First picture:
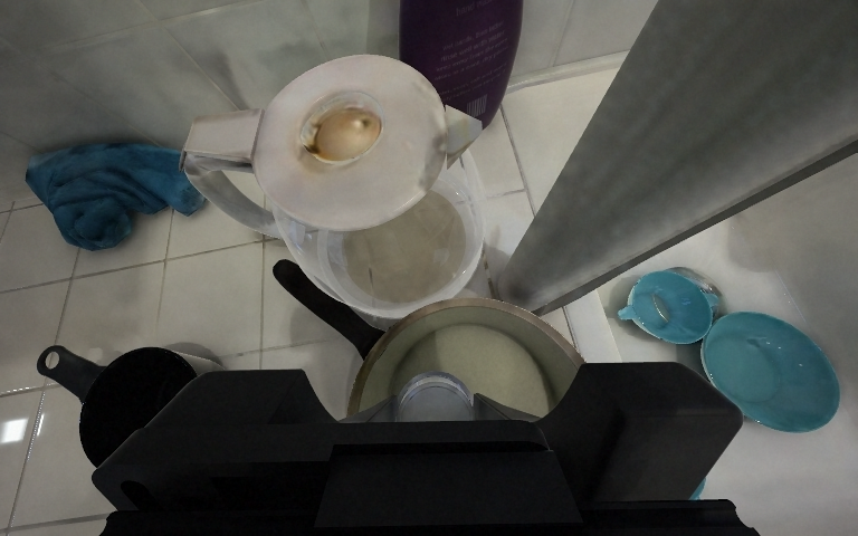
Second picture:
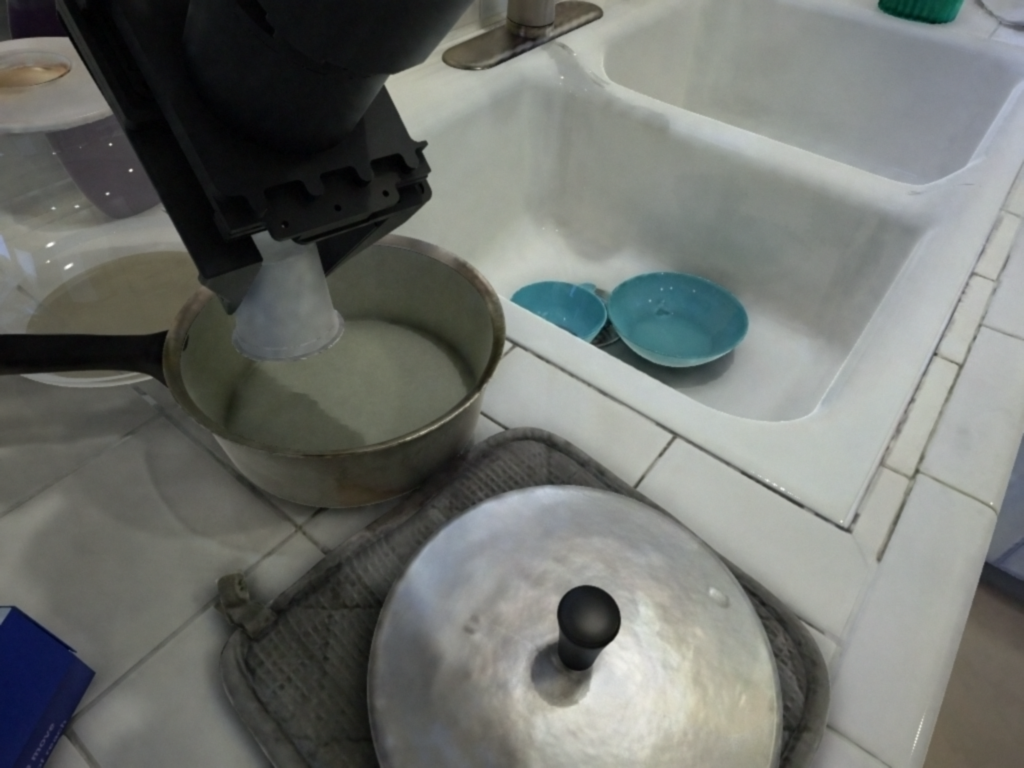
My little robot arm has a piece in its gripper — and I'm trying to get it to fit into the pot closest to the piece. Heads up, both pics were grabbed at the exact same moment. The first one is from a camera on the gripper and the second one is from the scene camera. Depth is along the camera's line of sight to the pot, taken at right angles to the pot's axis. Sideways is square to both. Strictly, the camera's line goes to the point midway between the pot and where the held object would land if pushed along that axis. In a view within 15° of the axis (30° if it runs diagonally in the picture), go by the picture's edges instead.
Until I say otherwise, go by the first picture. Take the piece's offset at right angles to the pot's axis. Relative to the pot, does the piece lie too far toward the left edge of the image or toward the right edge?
It lies too far toward the left edge.

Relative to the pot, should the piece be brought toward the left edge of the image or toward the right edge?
It should be brought toward the right edge.

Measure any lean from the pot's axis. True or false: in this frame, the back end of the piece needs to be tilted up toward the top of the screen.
False

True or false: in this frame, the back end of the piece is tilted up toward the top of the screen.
True

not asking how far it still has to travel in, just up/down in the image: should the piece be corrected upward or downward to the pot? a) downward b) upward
a

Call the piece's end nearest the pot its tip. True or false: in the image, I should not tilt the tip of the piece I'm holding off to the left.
True
